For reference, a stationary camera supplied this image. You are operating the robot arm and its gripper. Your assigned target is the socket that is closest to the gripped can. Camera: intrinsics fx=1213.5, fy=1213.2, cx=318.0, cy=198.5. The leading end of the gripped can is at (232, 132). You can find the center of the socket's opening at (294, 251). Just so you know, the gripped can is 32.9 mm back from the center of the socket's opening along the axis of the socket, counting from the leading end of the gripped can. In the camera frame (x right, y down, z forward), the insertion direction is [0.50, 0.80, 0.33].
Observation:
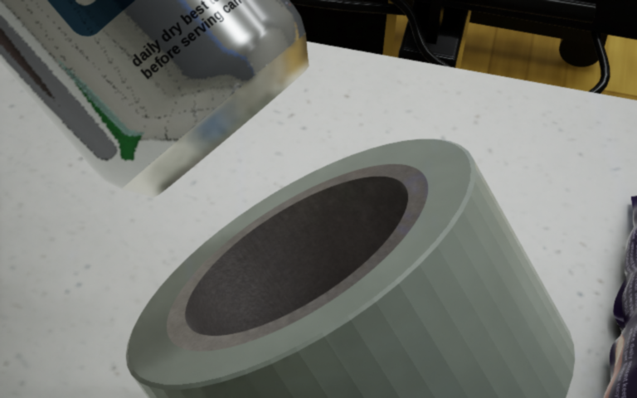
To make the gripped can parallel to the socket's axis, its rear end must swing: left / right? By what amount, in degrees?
right, 8 deg
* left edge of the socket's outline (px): (185, 321)
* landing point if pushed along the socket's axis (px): (306, 249)
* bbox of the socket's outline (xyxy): [185, 176, 408, 335]
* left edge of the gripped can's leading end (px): (151, 200)
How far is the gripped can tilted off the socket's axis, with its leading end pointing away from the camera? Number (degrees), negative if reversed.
-14
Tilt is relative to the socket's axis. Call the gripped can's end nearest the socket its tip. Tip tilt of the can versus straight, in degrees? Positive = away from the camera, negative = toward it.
-14°
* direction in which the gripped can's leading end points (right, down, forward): [0.64, 0.76, 0.10]
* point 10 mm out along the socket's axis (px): (272, 217)
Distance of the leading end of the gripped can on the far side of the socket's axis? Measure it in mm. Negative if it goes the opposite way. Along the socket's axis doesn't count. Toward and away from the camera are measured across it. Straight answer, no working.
-2.6
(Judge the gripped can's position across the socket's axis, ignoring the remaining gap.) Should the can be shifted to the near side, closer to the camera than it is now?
No
